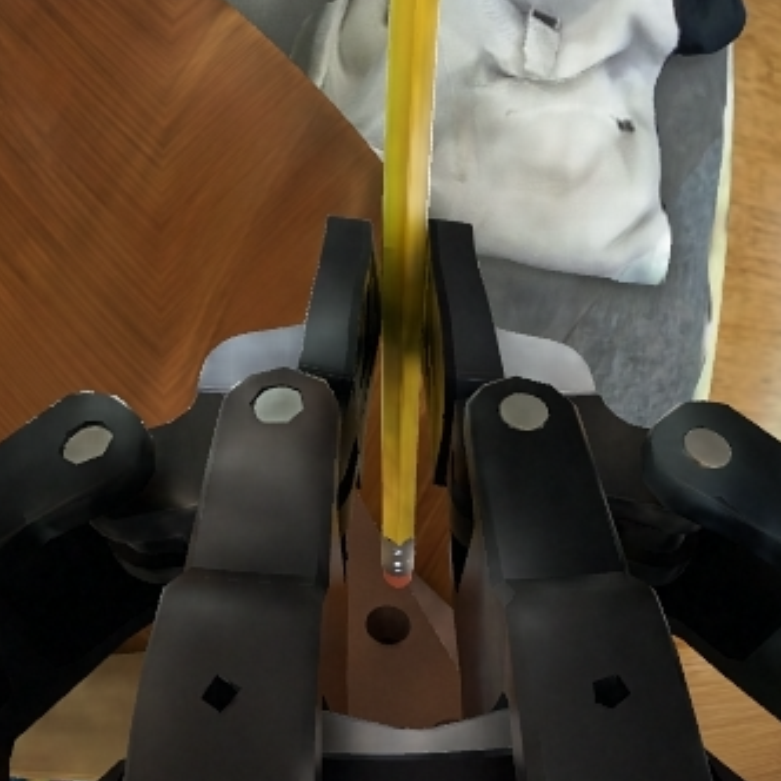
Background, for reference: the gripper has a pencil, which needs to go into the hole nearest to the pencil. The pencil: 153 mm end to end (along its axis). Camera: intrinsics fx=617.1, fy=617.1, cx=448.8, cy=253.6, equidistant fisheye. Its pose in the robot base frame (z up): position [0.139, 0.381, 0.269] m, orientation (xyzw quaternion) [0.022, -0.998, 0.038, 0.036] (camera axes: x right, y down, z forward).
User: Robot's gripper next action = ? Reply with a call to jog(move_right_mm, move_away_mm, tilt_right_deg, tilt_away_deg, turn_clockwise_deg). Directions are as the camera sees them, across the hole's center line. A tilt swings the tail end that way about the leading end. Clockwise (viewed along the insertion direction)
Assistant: jog(-2.2, 5.9, 0, 1, 0)
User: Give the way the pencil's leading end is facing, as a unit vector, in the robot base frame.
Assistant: [-0.01, 0.87, -0.50]
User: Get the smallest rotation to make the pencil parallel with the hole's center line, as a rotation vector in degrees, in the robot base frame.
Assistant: [1, 0, 0]
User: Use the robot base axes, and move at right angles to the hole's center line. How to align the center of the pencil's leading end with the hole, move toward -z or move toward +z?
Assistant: -z
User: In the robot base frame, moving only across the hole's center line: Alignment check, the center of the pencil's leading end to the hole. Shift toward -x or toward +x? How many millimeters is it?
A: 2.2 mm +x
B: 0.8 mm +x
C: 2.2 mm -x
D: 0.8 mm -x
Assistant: A
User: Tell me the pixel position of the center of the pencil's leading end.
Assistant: (397, 577)
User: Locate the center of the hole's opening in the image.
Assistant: (388, 624)
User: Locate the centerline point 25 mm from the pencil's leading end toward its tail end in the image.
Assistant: (398, 511)
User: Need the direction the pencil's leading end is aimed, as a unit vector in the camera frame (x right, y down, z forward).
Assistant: [-0.07, 0.90, 0.43]
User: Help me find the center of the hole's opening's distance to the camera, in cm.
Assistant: 18.4 cm
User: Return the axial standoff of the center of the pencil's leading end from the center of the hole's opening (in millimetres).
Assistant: 33.6
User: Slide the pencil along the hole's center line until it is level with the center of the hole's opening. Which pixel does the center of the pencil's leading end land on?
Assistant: (395, 642)
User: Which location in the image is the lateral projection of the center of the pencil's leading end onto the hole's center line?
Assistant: (388, 557)
